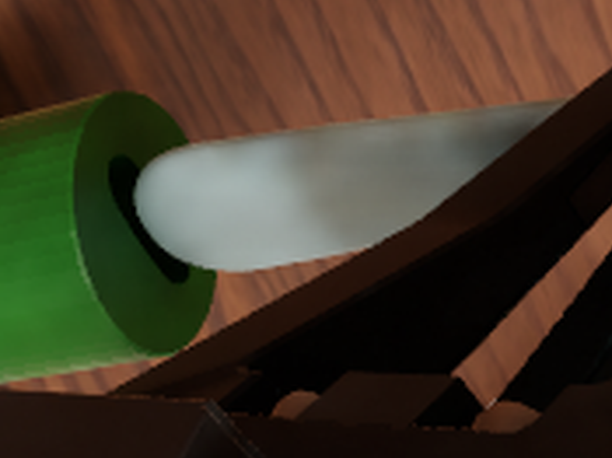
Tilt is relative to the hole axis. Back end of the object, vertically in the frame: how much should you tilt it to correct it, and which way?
2°, up

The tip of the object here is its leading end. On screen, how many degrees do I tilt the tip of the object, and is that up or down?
2°, down

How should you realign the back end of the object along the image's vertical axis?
Tilt it up

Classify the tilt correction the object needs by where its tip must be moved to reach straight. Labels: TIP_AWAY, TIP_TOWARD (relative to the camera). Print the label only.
TIP_TOWARD

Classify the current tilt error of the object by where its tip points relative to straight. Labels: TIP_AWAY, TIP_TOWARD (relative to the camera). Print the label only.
TIP_AWAY
